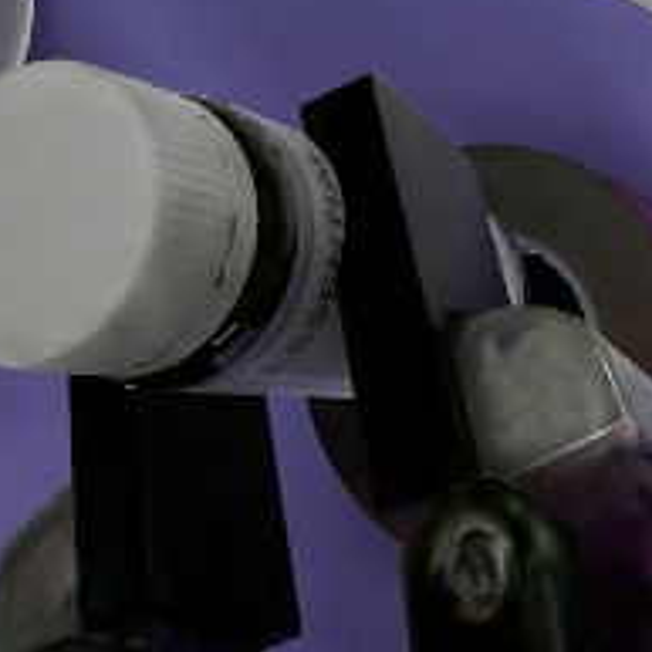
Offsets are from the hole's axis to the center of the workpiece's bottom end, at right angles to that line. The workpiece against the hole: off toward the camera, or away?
away

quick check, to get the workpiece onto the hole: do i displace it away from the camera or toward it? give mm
toward the camera, 3 mm

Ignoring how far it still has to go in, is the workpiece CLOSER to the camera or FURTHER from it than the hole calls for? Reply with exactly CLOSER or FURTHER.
FURTHER

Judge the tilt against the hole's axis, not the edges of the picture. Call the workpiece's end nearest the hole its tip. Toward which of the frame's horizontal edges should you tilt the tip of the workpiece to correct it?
Toward the top edge

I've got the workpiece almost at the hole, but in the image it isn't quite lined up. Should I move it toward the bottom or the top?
bottom

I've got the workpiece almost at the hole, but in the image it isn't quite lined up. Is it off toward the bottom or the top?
top

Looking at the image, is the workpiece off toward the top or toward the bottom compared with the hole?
It's off toward the top of the image.
